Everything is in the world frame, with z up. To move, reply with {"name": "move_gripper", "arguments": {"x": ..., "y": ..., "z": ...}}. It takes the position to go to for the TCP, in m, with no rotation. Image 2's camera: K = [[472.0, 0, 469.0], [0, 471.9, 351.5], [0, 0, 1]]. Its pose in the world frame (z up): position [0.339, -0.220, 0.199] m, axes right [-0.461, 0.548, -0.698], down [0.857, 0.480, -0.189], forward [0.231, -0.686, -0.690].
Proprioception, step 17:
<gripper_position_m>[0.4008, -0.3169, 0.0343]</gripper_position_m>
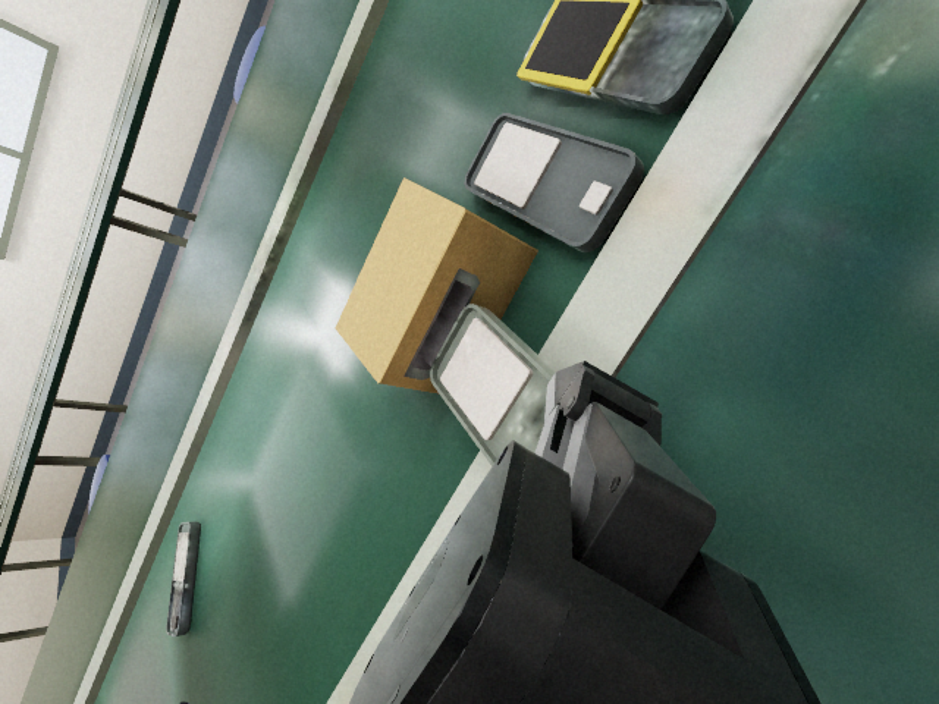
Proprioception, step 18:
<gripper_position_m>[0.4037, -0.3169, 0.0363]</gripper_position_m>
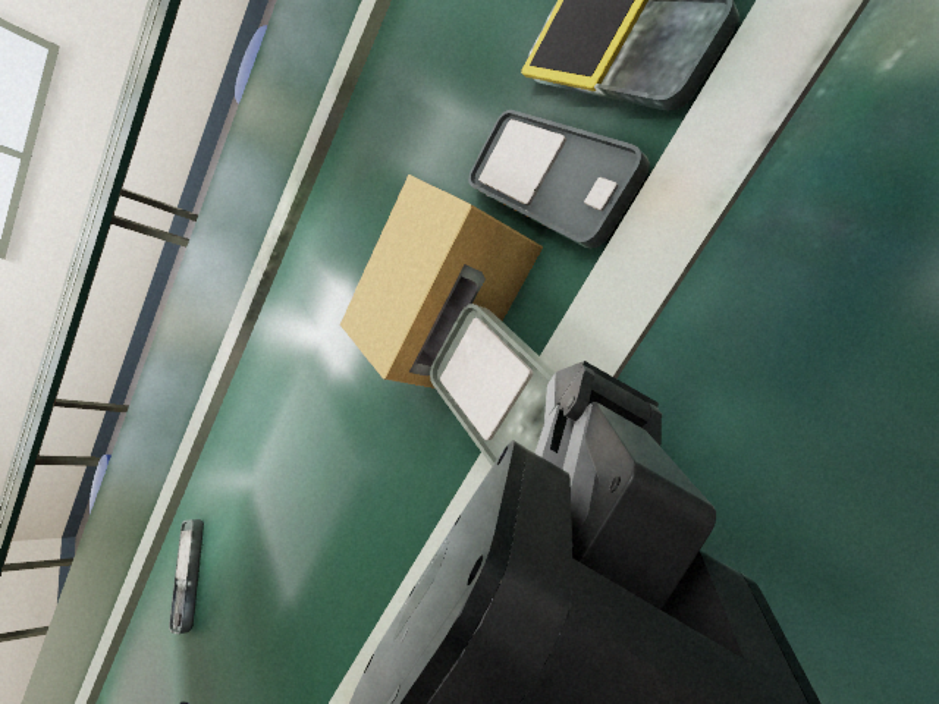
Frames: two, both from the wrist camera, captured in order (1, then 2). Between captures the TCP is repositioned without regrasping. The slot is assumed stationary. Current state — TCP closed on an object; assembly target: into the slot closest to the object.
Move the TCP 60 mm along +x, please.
{"name": "move_gripper", "arguments": {"x": 0.4637, "y": -0.3169, "z": 0.0363}}

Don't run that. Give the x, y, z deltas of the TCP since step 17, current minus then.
[0.0029, 0.0000, 0.0020]
